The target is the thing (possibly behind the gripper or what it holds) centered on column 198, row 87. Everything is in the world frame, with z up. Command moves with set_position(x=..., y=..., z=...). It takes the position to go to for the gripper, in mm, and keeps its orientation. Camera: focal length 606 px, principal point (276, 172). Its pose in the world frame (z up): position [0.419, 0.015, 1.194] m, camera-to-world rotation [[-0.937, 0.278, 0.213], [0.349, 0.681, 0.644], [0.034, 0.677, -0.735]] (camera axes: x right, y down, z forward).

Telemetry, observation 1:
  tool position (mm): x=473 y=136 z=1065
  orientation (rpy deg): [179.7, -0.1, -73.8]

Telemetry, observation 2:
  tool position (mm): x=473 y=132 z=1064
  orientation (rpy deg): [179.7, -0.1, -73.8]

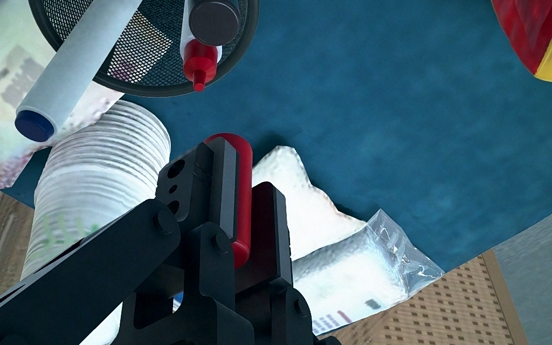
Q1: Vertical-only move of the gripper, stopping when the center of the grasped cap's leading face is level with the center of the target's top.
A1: set_position(x=473, y=132, z=1031)
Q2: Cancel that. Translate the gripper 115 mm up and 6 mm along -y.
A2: set_position(x=473, y=126, z=1179)
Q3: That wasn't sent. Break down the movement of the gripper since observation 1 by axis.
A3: x=0 y=-4 z=-1
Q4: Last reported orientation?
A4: [179.7, -0.1, -73.8]
